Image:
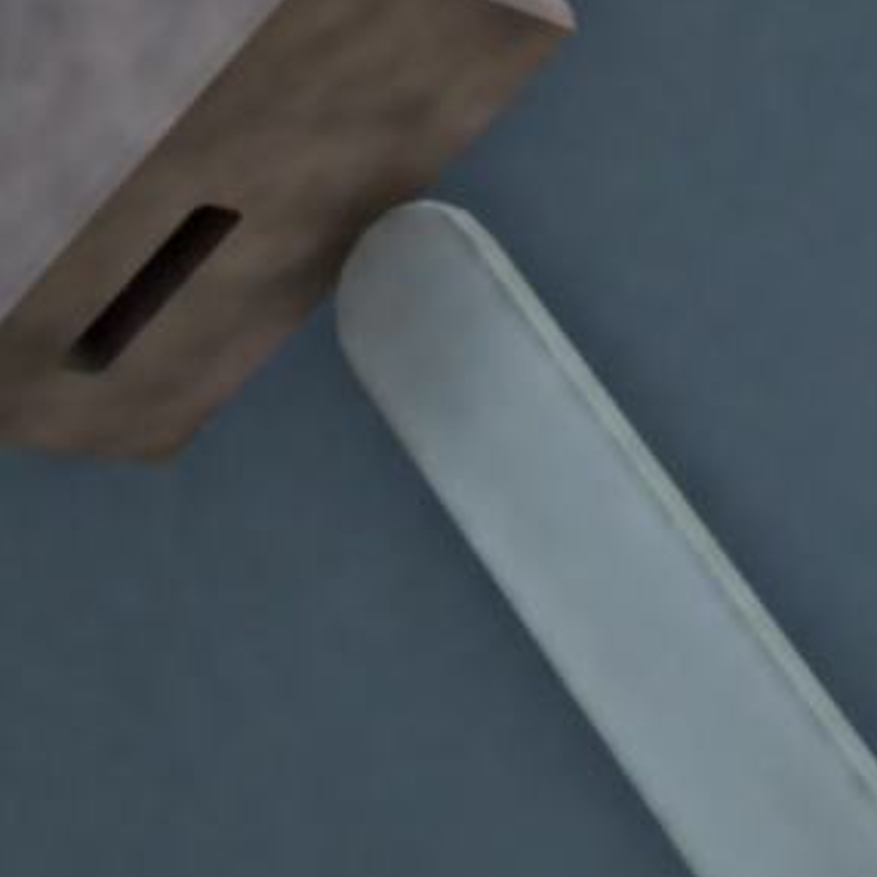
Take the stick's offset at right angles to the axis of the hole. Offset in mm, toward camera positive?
-3.1 mm
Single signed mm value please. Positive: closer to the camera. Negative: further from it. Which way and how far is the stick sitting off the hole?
-3.1
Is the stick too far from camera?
Yes
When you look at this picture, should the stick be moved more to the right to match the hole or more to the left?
left
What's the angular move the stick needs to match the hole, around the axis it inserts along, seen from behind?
8 degrees clockwise
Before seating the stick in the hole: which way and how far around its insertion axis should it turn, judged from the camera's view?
clockwise 8°
